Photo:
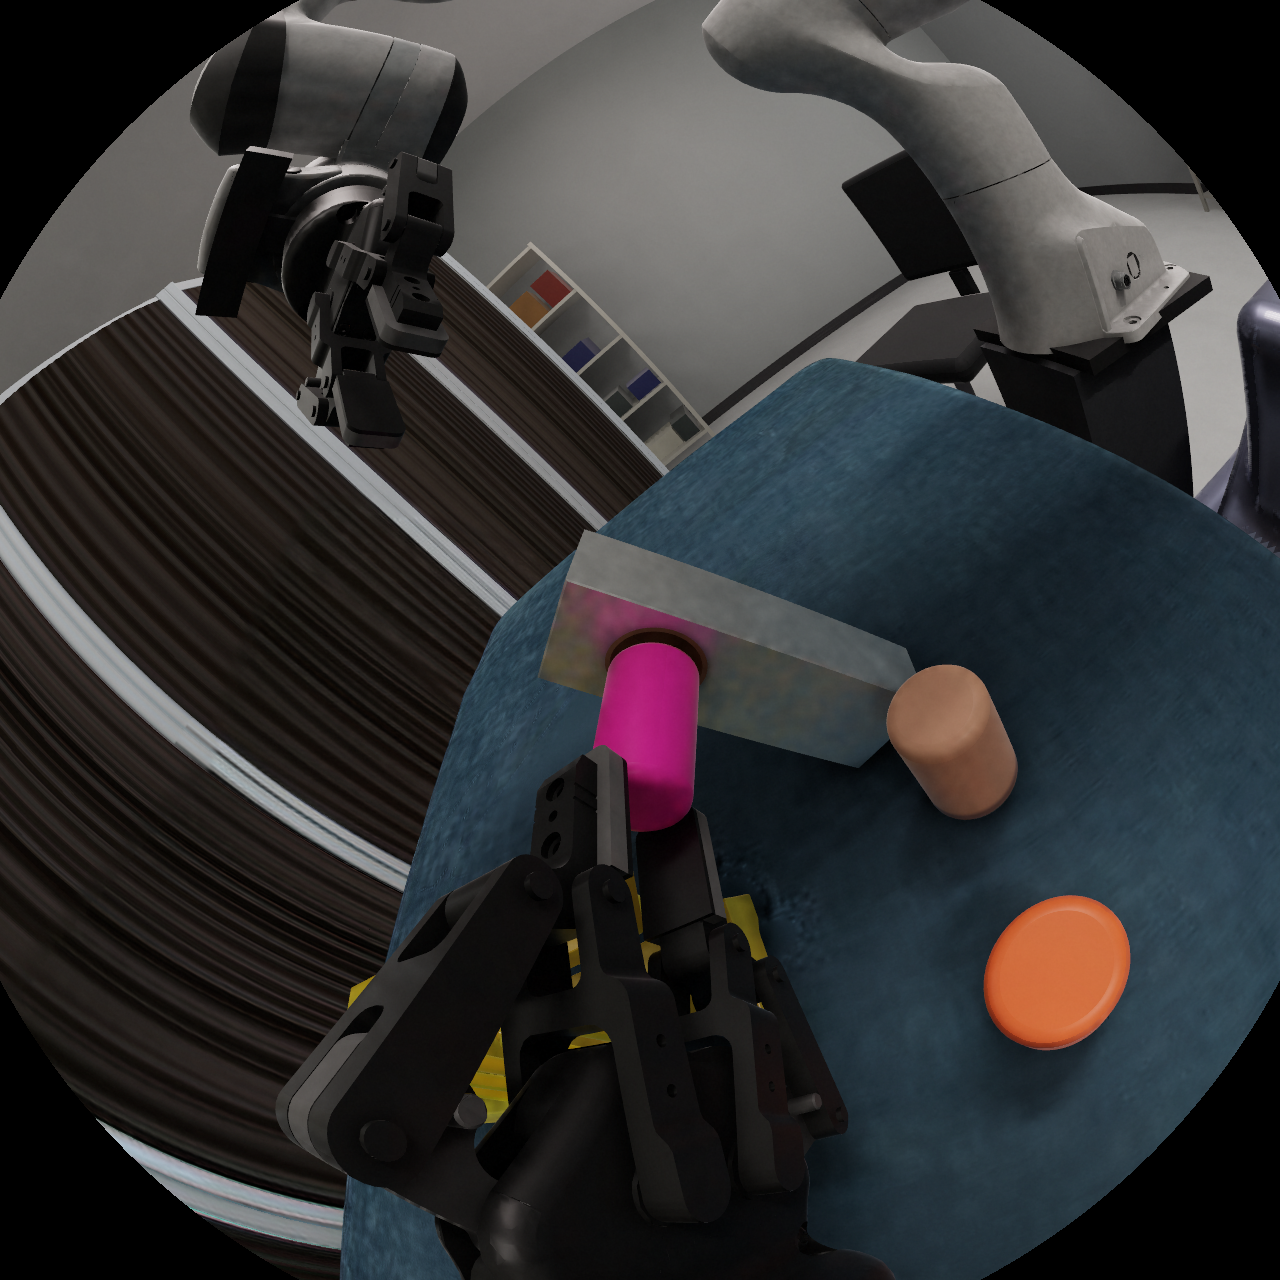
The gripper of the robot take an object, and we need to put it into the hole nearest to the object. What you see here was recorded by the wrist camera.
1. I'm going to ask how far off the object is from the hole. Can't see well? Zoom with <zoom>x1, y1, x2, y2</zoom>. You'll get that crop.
<zoom>480, 560, 810, 890</zoom>
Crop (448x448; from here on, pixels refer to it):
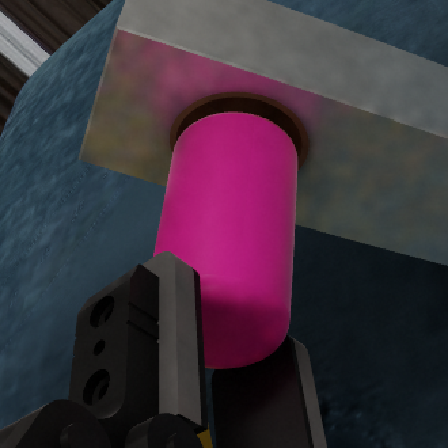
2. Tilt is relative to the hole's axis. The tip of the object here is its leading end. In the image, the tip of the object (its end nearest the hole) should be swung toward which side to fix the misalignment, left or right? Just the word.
right
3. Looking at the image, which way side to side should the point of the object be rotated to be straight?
Right
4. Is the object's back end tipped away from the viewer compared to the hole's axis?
No
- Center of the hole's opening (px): (238, 144)
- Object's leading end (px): (235, 161)
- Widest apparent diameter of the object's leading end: 125 px
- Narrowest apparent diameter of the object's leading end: 93 px
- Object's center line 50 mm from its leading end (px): (224, 323)
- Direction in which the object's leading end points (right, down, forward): [0.06, -0.60, 0.80]
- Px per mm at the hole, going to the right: 3.8
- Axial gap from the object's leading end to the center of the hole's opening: 7.6 mm
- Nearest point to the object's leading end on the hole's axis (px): (236, 165)
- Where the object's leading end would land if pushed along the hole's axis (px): (237, 140)
